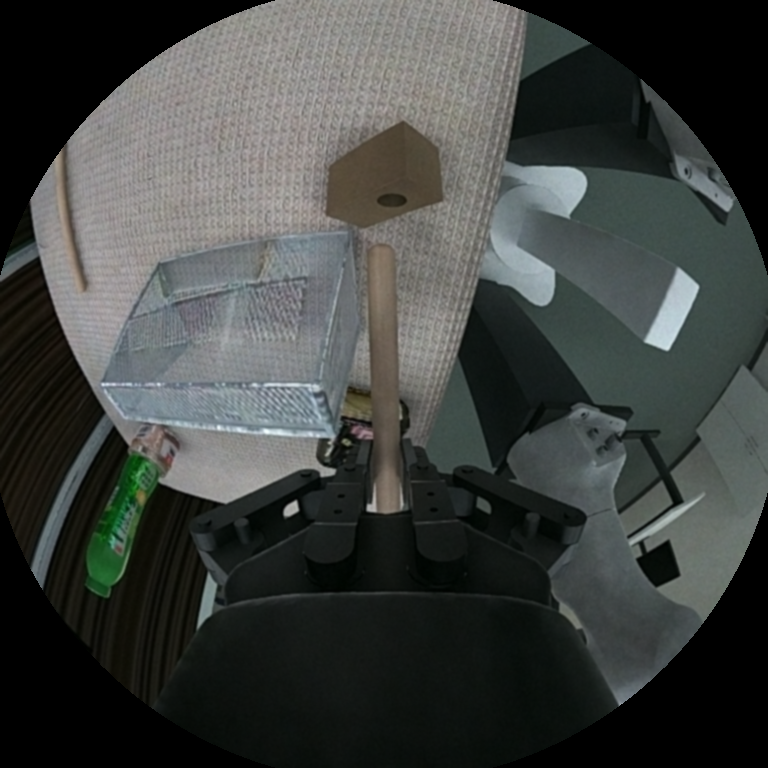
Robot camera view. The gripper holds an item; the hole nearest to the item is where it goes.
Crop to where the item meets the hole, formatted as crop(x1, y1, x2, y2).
crop(300, 160, 490, 350)
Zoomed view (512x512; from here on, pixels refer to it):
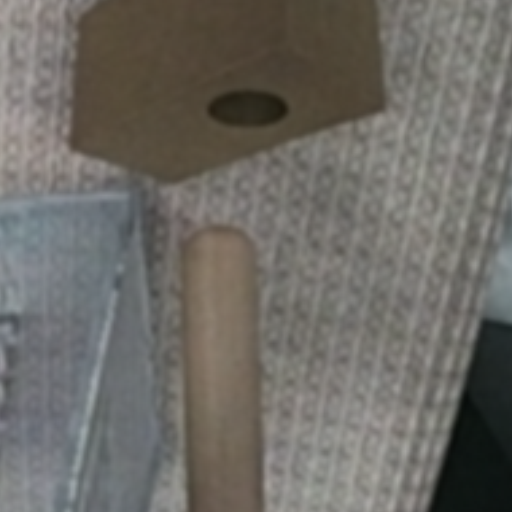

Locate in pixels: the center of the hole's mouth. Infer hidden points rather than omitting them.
(248, 109)

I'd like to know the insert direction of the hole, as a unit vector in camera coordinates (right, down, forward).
[0.00, -0.99, -0.15]

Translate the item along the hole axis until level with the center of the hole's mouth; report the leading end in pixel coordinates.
(217, 119)

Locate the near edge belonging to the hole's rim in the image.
(248, 90)

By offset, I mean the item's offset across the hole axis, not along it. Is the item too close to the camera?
No.

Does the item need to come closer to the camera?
Yes.

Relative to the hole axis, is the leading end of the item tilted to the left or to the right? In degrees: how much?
left, 2 degrees

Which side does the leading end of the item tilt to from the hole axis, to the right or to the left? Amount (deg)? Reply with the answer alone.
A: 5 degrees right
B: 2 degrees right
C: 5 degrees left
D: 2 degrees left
D

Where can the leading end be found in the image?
(217, 231)

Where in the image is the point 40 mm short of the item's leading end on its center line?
(223, 424)

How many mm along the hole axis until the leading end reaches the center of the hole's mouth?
26.4 mm

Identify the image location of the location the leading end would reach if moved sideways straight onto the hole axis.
(249, 223)

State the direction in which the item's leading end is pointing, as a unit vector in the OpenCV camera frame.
[-0.03, -0.99, -0.14]
